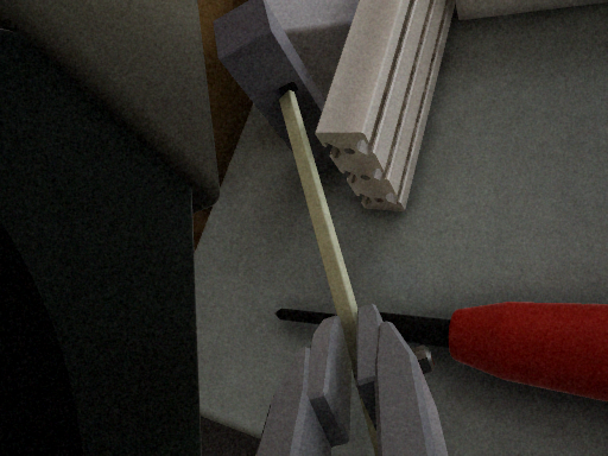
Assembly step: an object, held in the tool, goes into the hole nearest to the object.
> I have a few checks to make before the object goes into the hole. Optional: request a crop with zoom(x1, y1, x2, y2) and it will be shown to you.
zoom(240, 40, 360, 160)
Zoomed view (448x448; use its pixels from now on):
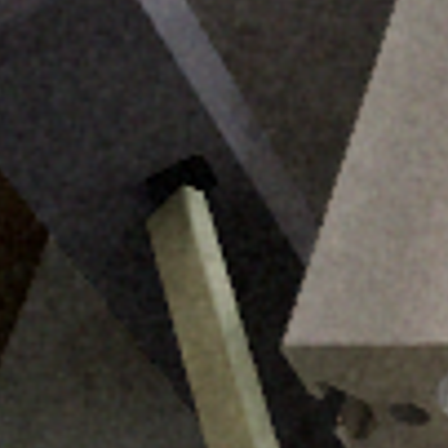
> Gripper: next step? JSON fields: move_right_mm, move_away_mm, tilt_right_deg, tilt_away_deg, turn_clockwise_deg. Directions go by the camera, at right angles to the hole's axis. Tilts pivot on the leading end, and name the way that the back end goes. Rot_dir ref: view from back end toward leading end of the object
{"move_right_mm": 0.6, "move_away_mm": -0.9, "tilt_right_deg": -1, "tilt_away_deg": -6, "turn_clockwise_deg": 24}
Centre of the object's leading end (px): (173,205)
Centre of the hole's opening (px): (174,187)
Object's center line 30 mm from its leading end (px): (227,395)
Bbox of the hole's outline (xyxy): [126, 151, 221, 221]
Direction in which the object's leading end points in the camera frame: [-0.23, -0.87, 0.44]
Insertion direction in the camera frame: [-0.19, -0.82, 0.53]
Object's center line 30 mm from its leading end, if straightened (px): (218,380)
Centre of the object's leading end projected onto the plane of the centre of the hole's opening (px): (170,193)
